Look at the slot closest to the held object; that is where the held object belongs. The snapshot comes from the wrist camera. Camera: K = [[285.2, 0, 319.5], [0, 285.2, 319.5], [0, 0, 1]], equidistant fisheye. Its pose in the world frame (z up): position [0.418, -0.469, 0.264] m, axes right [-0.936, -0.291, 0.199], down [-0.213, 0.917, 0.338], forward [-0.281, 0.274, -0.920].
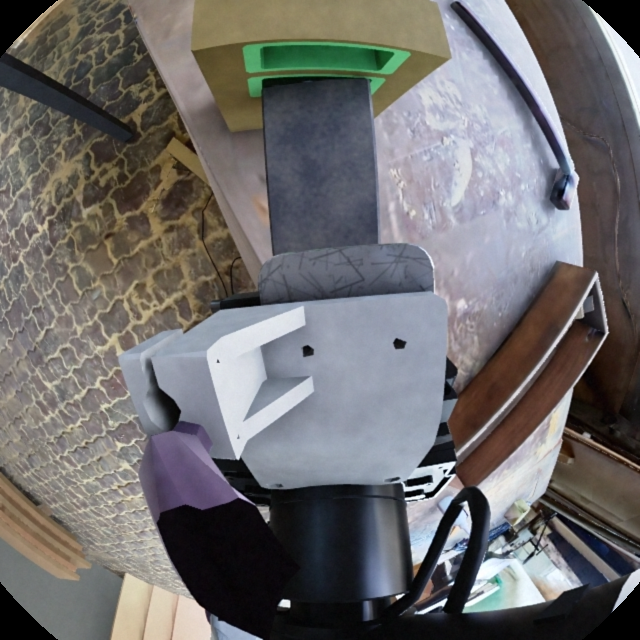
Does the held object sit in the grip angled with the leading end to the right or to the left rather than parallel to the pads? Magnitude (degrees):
right, 3°
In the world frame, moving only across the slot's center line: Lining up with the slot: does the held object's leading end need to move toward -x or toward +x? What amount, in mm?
-x, 0.1 mm
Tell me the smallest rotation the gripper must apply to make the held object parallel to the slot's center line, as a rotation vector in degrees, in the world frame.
[0, 0, 1]
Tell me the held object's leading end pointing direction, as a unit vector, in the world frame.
[0.36, -0.93, 0.00]
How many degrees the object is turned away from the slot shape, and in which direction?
14° counterclockwise
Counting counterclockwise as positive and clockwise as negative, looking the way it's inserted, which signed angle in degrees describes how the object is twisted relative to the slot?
14°
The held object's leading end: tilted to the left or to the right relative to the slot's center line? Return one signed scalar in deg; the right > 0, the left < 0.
1
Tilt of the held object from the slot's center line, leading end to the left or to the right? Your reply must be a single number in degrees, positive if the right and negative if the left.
1
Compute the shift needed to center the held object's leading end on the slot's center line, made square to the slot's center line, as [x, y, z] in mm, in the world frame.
[-0.1, 0.0, 0.2]
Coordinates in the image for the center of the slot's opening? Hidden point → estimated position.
(316, 84)
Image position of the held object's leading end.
(315, 86)
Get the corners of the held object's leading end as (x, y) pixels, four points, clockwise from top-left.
(260, 86), (369, 76), (366, 90), (269, 99)
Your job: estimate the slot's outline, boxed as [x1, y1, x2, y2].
[261, 78, 373, 94]
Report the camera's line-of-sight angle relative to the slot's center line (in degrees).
64°
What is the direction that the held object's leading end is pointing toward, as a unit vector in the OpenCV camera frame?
[-0.06, -0.93, -0.36]
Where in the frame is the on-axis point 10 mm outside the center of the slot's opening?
(317, 99)
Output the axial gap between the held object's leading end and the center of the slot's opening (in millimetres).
1.2 mm
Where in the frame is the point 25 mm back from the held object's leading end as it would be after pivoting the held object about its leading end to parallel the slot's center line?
(319, 124)
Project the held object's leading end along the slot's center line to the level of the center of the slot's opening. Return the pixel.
(315, 84)
